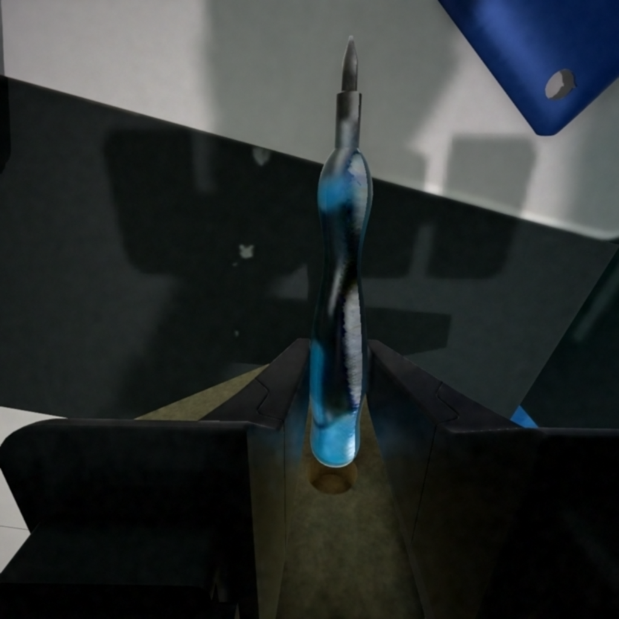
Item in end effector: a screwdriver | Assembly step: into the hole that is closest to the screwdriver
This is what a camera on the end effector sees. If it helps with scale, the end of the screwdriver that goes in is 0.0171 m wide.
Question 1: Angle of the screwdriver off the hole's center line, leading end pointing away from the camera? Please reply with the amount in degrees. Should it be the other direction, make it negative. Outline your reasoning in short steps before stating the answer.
Leading end at (334, 454)
50 mm back along its center line: (340, 324)
If it were straight, that would be at (337, 329)
The difference has a component of 5.8 px away from the camera
At about 1.58 px/mm, that's 5.8 / 1.58 = 3.7 mm
Its tail end leans asin(3.7 / 50) = 4° that way, so its leading end points toward the camera
Final answer: -4
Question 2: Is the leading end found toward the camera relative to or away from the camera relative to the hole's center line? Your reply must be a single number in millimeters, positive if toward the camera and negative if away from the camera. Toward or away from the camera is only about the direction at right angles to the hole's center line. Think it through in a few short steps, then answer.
Leading end at (334, 454), hole at (331, 470)
Gap along the axis ≈ 3.7 mm
Pushed straight in, it lands at (334, 461)
Its miss has a component of 9.2 px away from the camera
Scale that way ≈ 2.39 px/mm
Offset = 9.2 / 2.39 = 3.8 mm
Final answer: -3.8
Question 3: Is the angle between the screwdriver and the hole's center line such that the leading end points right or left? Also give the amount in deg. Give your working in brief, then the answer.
Leading end at (334, 454)
50 mm back along its center line: (340, 324)
If it were straight, that would be at (337, 329)
The difference has a component of 3.2 px right
At about 3.39 px/mm, that's 3.2 / 3.39 = 0.9 mm
Its tail end leans asin(0.9 / 50) = 1° that way, so its leading end points left
Final answer: Left, 1°
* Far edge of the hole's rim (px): (332, 450)
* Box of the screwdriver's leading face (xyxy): [313, 439, 354, 470]
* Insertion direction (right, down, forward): [0.01, 0.91, 0.42]
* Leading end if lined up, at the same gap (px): (331, 463)
